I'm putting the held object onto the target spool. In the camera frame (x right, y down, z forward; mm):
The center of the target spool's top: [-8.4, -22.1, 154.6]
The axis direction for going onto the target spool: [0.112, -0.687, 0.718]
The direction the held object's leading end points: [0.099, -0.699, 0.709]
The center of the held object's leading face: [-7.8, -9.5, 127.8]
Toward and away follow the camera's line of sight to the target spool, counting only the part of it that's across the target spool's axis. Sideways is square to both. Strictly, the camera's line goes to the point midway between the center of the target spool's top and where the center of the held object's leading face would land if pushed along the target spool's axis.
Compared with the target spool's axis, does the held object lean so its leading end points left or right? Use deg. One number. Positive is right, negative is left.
-0.9

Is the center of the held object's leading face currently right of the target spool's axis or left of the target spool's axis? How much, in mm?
1.4 mm right

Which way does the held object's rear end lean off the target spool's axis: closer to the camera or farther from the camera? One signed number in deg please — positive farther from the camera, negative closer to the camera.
0.7

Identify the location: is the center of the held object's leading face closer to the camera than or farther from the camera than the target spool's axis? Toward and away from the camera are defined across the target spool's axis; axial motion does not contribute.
closer
